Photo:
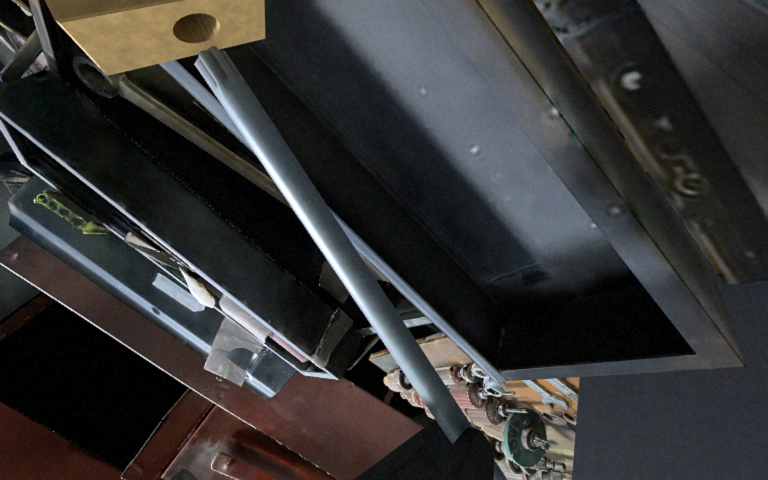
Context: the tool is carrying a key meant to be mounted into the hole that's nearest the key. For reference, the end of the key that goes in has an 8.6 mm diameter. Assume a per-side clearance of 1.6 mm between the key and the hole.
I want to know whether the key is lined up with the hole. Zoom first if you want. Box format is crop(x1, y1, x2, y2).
crop(90, 0, 320, 230)
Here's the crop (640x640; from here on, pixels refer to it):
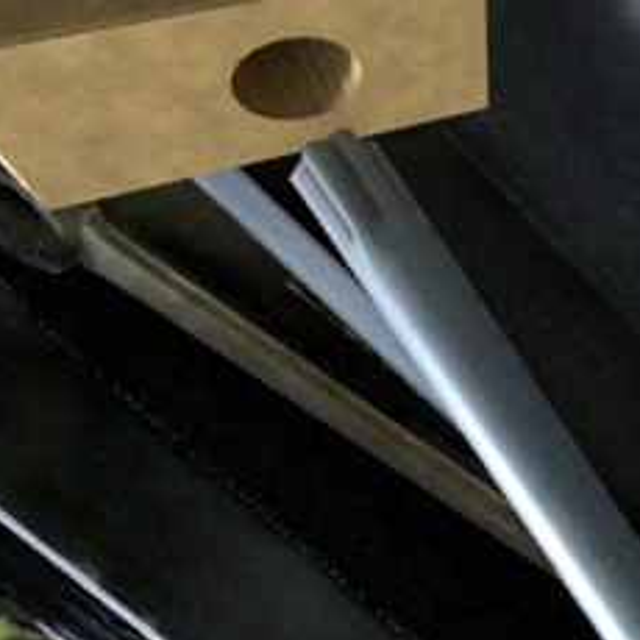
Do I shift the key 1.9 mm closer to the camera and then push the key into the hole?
No. That move goes the wrong way. Swing the key's rear end 9 degrees left, pivoting on its leading end. Move the key 1.9 mm farther from the camera. Then slide it straight in.
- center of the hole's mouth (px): [297, 81]
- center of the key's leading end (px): [330, 154]
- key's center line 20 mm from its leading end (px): [456, 343]
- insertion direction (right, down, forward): [-0.40, -0.91, -0.11]
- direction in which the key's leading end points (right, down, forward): [-0.53, -0.83, -0.16]
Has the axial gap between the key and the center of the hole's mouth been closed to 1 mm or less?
no
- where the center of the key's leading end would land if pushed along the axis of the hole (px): [289, 69]
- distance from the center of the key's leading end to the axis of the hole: 1.9 mm
